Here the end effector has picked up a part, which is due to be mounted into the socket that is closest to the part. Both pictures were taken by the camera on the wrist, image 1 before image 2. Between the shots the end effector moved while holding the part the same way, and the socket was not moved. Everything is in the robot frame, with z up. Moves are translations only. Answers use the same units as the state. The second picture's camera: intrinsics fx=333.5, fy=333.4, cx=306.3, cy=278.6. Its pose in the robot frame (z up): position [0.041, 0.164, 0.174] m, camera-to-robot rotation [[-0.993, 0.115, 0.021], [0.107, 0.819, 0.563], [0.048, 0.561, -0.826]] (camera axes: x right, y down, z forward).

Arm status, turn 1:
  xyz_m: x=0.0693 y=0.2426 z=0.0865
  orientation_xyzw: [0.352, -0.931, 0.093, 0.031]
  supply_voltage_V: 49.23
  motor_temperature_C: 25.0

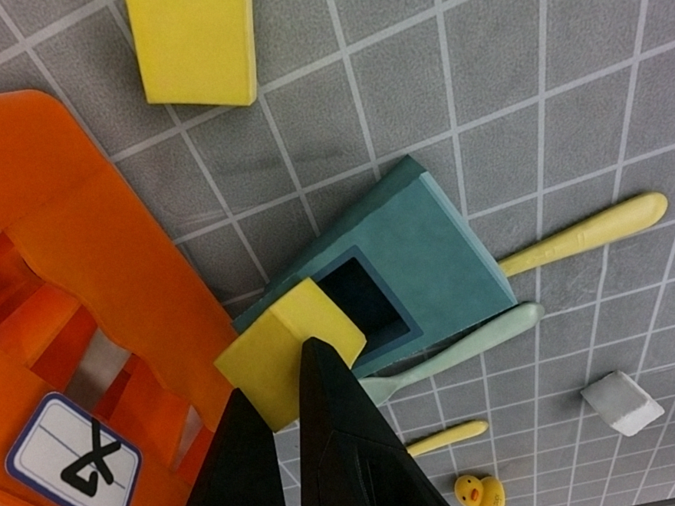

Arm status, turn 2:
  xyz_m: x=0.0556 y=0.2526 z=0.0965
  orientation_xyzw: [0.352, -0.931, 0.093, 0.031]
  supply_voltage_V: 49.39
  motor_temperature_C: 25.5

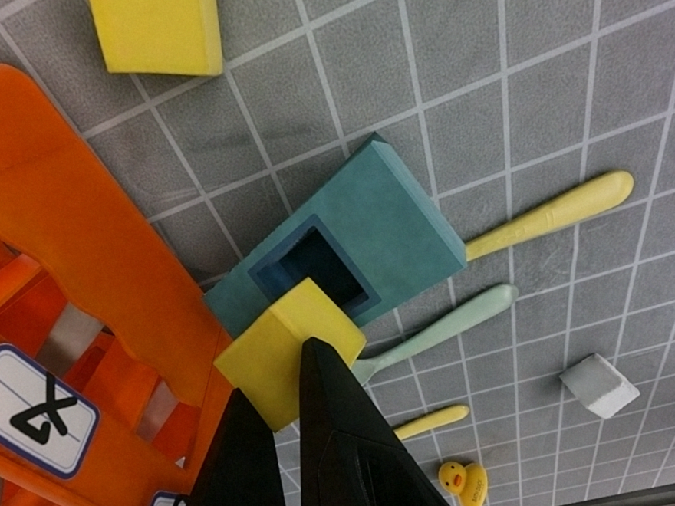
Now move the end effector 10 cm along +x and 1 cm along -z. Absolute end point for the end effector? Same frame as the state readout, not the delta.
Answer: x=0.1556 y=0.2526 z=0.0865

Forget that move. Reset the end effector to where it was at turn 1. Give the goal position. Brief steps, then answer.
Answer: Now at x=0.0556 y=0.2526 z=0.0965
Move by x=0.0137 y=-0.0100 z=-0.0100
x: 0.0556 + 0.0137 = 0.0693
y: 0.2526 - 0.0100 = 0.2426
z: 0.0965 - 0.0100 = 0.0865
Answer: x=0.0693 y=0.2426 z=0.0865
